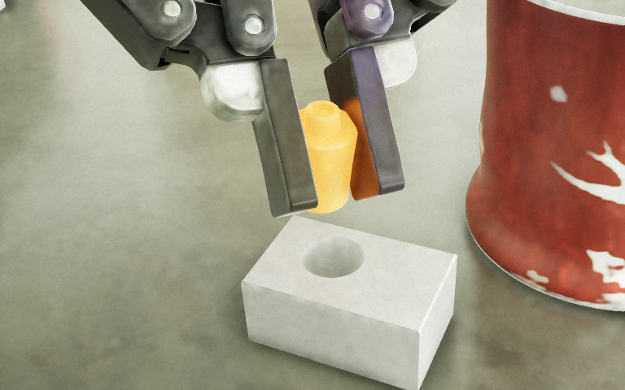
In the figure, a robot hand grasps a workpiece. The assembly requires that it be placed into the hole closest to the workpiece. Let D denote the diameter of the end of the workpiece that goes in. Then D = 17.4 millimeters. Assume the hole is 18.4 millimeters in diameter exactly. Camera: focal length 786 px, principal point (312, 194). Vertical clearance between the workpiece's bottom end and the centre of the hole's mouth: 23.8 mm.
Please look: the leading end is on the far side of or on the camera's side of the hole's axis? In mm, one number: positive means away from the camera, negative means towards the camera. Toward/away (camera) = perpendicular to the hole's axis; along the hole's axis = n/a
-1.5

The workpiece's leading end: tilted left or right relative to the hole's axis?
Left

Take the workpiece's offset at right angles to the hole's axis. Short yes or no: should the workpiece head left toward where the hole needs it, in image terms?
No

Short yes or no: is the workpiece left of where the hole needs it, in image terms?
Yes

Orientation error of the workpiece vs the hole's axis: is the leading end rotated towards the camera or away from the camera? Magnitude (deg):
Away, 6°

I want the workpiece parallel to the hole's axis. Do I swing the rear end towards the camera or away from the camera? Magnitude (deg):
Away, 6°
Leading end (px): (320, 194)
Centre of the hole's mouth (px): (332, 256)
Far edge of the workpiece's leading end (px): (319, 175)
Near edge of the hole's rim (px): (334, 277)
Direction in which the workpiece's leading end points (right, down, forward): [-0.01, 0.74, 0.67]
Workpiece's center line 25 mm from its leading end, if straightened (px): (315, 114)
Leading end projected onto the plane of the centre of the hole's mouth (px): (324, 260)
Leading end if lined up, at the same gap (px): (329, 190)
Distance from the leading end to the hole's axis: 3.0 mm
